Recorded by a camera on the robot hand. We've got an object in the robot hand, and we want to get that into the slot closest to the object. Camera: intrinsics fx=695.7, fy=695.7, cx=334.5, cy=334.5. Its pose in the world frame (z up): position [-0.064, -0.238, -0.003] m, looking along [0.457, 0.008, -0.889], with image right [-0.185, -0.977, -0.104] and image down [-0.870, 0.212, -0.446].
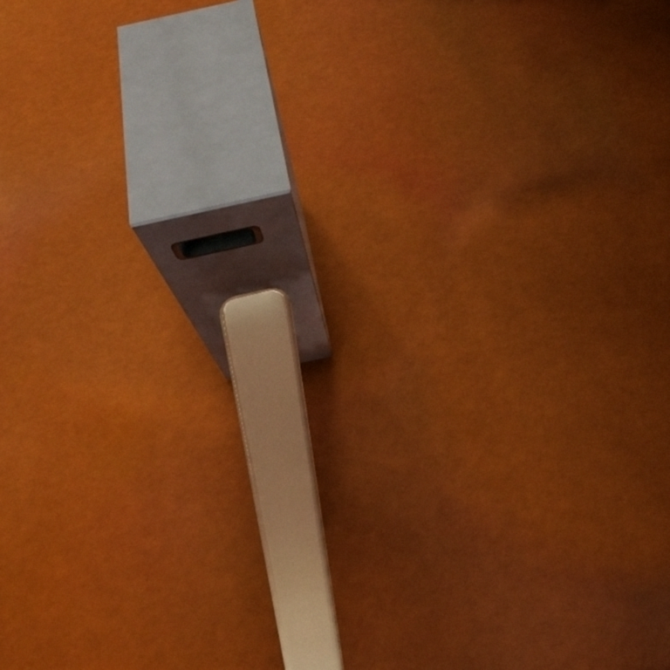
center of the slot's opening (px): (217, 243)
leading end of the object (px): (253, 295)
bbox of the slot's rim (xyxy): [176, 227, 257, 258]
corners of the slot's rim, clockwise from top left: (176, 244), (252, 227), (257, 242), (184, 258)
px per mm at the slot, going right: 5.8
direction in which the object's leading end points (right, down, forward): [-0.19, -0.84, 0.50]
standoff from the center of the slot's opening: 11.4 mm
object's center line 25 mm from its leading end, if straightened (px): (275, 435)
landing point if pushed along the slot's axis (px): (244, 240)
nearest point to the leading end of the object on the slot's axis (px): (225, 298)
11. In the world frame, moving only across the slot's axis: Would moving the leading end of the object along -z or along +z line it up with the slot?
+z
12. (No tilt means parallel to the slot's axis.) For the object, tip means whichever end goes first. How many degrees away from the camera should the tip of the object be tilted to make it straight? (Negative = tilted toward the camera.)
-3°
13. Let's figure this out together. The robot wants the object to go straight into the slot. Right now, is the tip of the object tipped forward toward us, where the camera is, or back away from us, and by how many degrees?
Back away from us, 3 degrees.
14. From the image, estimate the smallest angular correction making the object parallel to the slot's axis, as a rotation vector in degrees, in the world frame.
[0, -3, -1]
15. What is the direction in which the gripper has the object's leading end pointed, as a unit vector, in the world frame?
[1.00, 0.01, -0.05]
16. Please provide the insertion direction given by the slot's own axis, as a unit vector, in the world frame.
[1.00, 0.00, 0.00]
